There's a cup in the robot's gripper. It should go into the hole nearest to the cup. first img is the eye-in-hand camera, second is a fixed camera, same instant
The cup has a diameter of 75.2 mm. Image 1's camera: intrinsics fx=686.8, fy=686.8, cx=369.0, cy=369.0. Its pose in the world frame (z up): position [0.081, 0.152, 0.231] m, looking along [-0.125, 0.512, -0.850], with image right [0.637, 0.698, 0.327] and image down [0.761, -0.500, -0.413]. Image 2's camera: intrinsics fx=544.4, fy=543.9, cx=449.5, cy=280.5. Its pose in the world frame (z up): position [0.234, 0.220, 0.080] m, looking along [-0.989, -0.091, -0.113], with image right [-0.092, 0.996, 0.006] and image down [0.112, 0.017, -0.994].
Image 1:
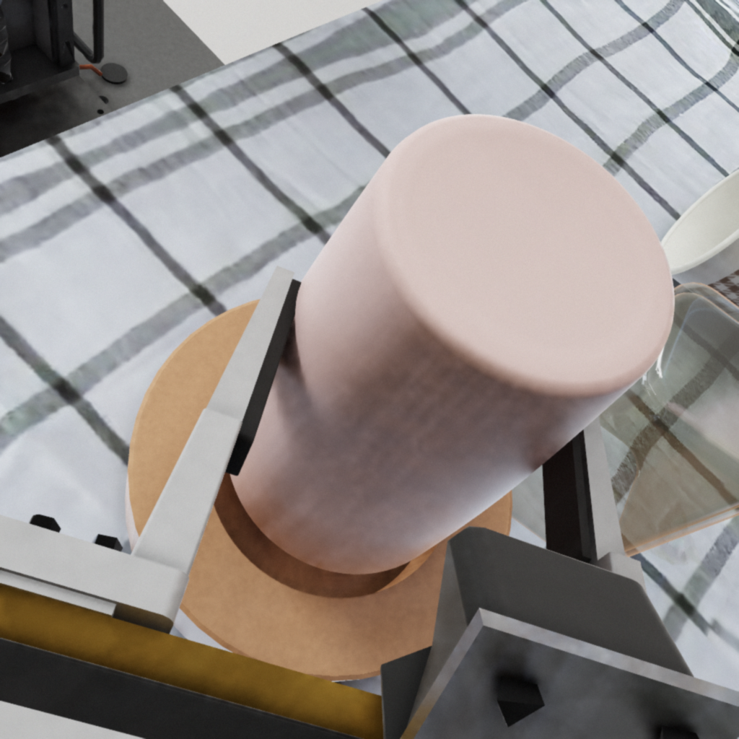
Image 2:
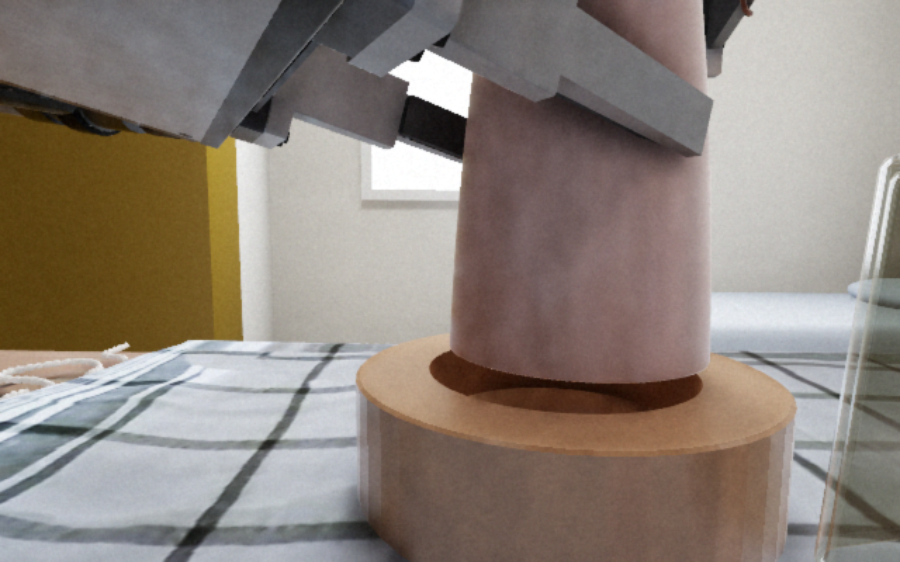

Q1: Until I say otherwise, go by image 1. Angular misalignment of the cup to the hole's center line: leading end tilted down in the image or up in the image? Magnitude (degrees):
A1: down, 1 degree

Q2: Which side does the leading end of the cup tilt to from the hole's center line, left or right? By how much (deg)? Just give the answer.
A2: 0 degrees

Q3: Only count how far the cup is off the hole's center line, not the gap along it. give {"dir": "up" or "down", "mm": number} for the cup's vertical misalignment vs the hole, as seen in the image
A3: {"dir": "up", "mm": 3.5}

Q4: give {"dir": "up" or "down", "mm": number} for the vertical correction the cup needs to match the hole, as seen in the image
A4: {"dir": "down", "mm": 3.5}
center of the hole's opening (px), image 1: (337,463)
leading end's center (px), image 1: (350,448)
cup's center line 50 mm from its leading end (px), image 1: (411,379)
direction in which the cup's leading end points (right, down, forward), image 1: [-0.32, 0.43, 0.84]
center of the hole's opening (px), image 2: (559,367)
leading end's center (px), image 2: (572,349)
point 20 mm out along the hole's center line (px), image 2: (561,302)
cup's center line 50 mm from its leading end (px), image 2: (579,182)
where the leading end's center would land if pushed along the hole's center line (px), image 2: (572,367)
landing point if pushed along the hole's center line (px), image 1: (344,453)

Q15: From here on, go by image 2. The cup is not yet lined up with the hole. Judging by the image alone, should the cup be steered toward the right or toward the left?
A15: Toward the left

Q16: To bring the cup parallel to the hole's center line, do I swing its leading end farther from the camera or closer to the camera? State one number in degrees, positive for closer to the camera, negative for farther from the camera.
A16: -1
